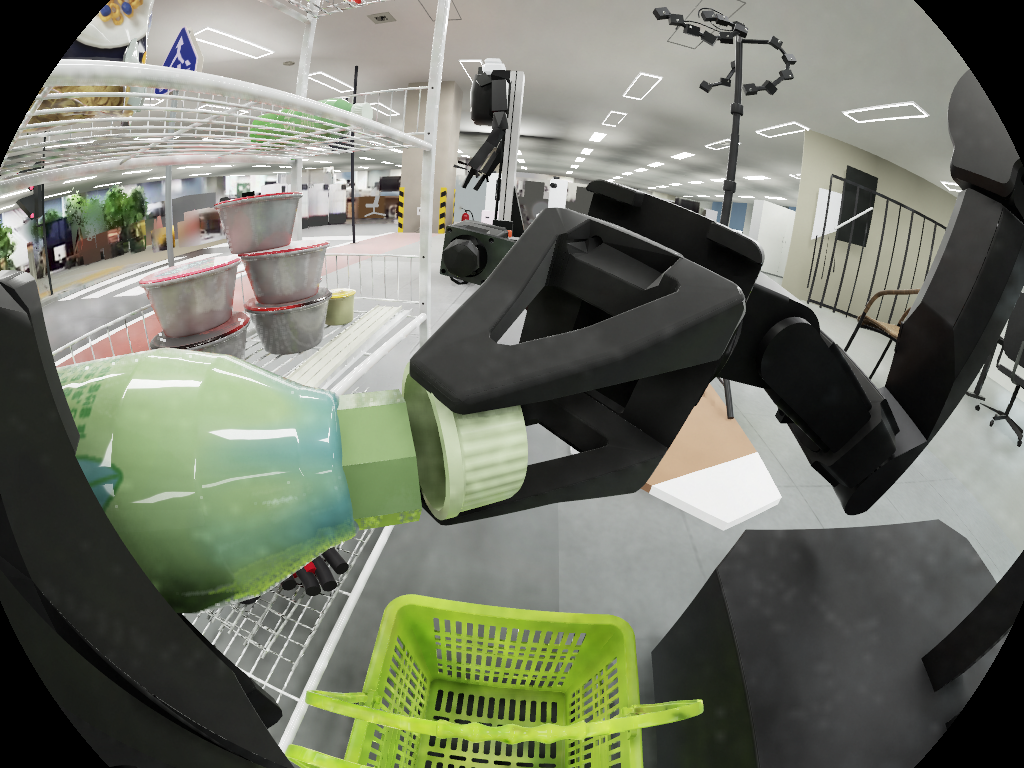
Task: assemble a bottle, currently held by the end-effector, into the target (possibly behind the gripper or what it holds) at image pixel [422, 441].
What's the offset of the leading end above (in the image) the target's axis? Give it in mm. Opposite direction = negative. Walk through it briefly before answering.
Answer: Leading end at (408, 455), target at (422, 441)
Gap along the axis ≈ 3.2 mm
Pushed straight in, it lands at (423, 452)
Its miss has a component of 10.6 px down in the image
Scale that way ≈ 4.97 px/mm
Offset = 10.6 / 4.97 = 2.1 mm
Answer: -2.1
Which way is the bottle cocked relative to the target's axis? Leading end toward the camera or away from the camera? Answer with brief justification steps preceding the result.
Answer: If it were straight, the bottle would be seen about 80° from end-on
It's seen about 85° from end-on
Its back end leans 85 - 80 = 5° away from the camera, so its leading end points toward the camera
Answer: Toward
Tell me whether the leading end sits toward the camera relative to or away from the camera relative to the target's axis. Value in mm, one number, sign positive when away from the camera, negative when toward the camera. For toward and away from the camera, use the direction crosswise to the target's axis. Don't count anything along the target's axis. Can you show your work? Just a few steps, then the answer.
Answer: Leading end at (408, 455), target at (422, 441)
Gap along the axis ≈ 3.2 mm
Pushed straight in, it lands at (423, 452)
Its miss has a component of 1.3 px away from the camera
Scale that way ≈ 1.07 px/mm
Offset = 1.3 / 1.07 = 1.2 mm
Answer: 1.2
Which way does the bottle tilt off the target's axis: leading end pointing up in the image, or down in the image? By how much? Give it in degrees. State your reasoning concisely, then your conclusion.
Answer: Leading end at (408, 455)
50 mm back along its center line: (179, 481)
If it were straight, that would be at (174, 496)
The difference has a component of 15.0 px up in the image
At about 5.09 px/mm, that's 15.0 / 5.09 = 2.9 mm
Its back end leans asin(2.9 / 50) = 3° that way, so its leading end points down in the image
Answer: 3° down
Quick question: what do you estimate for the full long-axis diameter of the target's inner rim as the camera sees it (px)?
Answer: 142
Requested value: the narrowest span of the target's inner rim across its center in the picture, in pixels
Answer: 32
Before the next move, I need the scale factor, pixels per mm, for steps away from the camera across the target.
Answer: 1.1
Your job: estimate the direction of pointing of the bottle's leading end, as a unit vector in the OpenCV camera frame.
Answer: [0.92, -0.10, 0.38]
